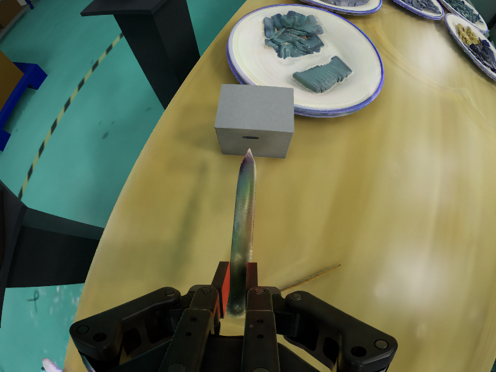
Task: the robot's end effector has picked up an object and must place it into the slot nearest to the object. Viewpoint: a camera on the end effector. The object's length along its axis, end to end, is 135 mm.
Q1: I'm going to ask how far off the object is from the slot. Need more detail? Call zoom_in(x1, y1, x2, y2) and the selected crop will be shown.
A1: zoom_in(180, 110, 300, 230)
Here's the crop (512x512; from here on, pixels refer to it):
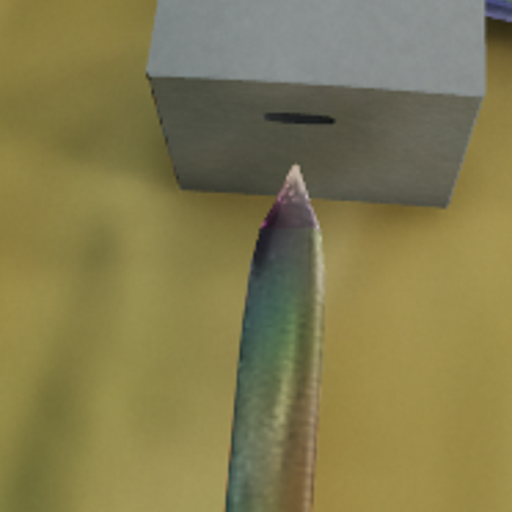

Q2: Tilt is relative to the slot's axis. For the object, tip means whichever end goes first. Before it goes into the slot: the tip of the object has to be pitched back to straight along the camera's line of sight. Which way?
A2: Toward the lens

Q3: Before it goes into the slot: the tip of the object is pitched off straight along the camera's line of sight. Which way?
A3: Away from the lens

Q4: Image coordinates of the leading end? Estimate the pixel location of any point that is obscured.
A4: [295, 164]

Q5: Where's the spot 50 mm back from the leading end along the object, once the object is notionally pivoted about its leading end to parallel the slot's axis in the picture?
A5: [274, 411]

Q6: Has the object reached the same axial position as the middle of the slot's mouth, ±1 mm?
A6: no

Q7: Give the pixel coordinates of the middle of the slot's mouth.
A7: [298, 118]

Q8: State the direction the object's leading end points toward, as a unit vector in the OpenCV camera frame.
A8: [0.07, -0.91, 0.41]

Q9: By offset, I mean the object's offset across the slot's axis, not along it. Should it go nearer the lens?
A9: No

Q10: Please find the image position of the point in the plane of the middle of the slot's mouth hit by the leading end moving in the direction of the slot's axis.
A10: [300, 107]

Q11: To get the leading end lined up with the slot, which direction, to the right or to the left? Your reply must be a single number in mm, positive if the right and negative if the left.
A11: -0.1

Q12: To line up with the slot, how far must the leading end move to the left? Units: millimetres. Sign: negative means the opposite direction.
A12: 0.1
